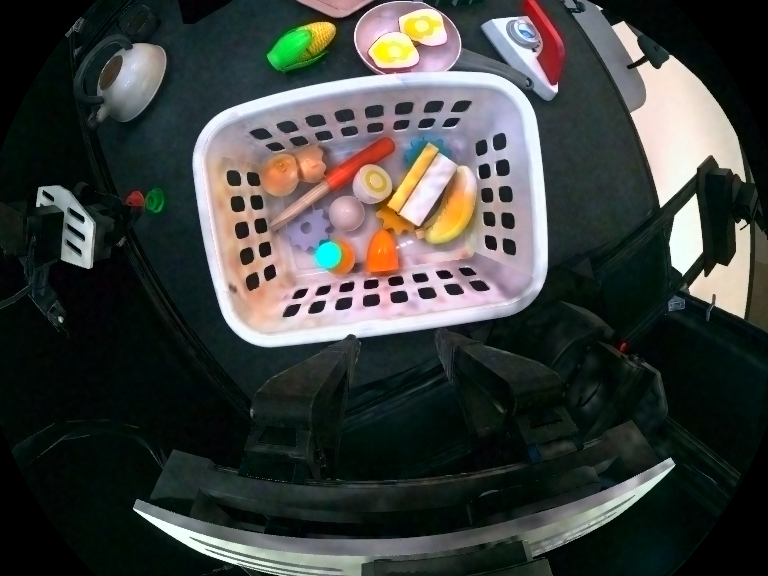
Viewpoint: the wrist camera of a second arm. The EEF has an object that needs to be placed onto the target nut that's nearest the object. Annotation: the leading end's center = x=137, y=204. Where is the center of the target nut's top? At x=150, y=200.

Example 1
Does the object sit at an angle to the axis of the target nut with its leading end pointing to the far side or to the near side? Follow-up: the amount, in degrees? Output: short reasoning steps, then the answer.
Leading end at x=137, y=204
10 mm back along its center line: x=132, y=206
If it were straight, that would be at x=132, y=204
The difference has a component of 0.4 px to the far side
At about 0.47 px/mm, that's 0.4 / 0.47 = 0.9 mm
Its tail end leans asin(0.9 / 10) = 5° that way, so its leading end points to the near side
Answer: Near side, 5 deg
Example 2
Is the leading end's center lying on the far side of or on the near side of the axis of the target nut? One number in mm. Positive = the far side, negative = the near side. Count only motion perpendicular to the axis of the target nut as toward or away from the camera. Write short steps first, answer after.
Leading end at x=137, y=204, target nut at x=150, y=200
Gap along the axis ≈ 26.5 mm
Pushed straight on, it lands at x=151, y=202
Its miss has a component of 0.6 px to the near side
Scale that way ≈ 0.48 px/mm
Offset = 0.6 / 0.48 = 1.2 mm
Answer: -1.2
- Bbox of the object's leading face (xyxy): [130, 190, 145, 217]
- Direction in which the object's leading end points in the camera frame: [0.08, -0.46, 0.88]
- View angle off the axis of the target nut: 45 deg
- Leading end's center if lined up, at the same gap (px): x=137, y=201
